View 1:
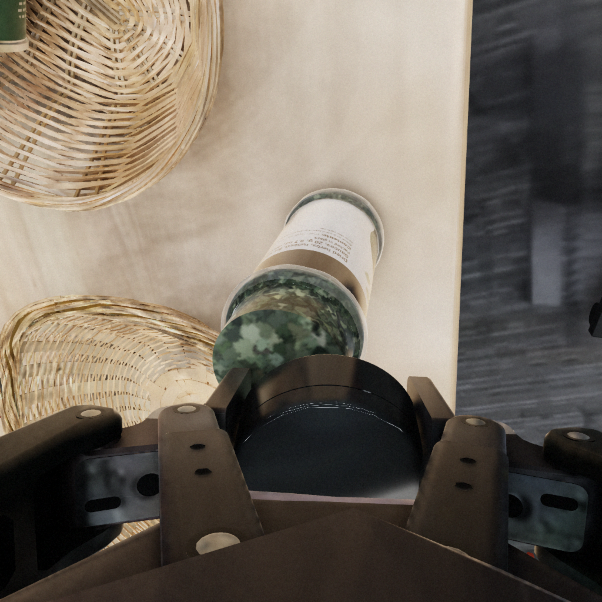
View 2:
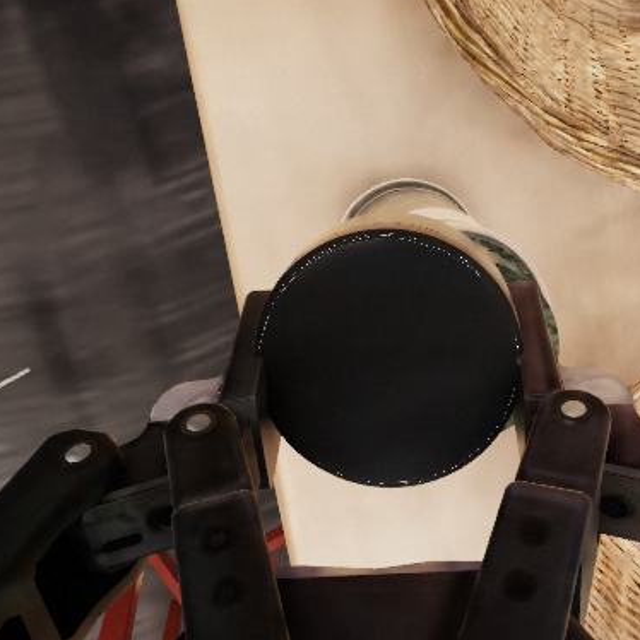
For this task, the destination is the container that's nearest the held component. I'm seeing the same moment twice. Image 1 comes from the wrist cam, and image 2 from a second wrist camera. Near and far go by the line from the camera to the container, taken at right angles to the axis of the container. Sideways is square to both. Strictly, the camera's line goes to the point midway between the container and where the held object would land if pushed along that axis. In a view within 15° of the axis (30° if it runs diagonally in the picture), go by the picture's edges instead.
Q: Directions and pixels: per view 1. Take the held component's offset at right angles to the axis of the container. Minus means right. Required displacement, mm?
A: 19 mm
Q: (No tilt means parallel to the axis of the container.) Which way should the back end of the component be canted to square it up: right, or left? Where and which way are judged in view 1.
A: It should be canted left.
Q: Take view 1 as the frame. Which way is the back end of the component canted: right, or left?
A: It's canted right.
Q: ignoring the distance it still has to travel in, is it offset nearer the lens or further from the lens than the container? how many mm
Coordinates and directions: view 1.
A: further from the lens, 5 mm
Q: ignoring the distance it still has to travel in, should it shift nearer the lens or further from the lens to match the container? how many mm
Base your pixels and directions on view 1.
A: nearer the lens, 5 mm
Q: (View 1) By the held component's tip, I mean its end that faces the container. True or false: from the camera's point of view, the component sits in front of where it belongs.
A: False
